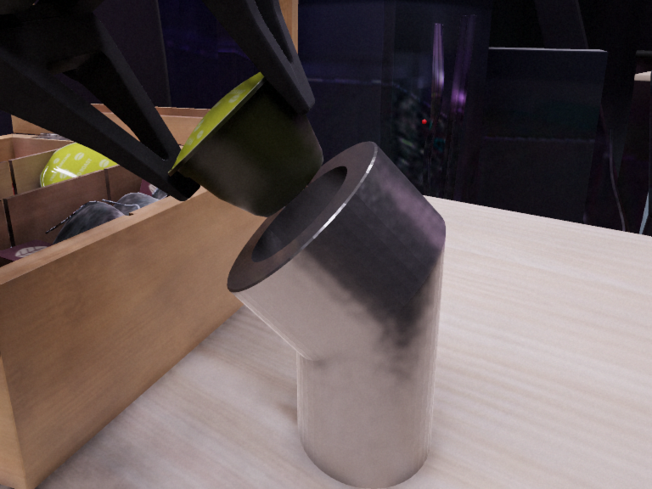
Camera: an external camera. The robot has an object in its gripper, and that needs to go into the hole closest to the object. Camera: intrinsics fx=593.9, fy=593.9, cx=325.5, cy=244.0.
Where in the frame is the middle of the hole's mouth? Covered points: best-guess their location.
(298, 213)
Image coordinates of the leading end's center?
(295, 189)
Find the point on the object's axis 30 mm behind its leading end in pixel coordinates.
(234, 127)
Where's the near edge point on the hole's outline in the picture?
(309, 225)
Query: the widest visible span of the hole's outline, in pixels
132 px
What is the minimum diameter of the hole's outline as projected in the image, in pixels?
30 px
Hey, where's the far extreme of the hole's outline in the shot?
(289, 203)
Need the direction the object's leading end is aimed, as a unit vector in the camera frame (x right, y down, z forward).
[0.68, 0.68, 0.28]
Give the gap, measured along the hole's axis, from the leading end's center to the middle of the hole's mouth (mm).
5 mm
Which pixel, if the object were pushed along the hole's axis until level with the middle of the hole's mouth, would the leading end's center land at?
(305, 199)
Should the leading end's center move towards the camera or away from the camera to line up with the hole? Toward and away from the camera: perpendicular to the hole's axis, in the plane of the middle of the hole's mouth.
Towards
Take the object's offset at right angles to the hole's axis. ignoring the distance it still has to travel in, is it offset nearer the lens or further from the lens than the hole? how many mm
further from the lens, 7 mm
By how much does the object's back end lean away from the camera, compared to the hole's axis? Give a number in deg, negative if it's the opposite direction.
+0.9
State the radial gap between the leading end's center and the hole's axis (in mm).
9 mm
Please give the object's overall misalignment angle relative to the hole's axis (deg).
0.9 deg
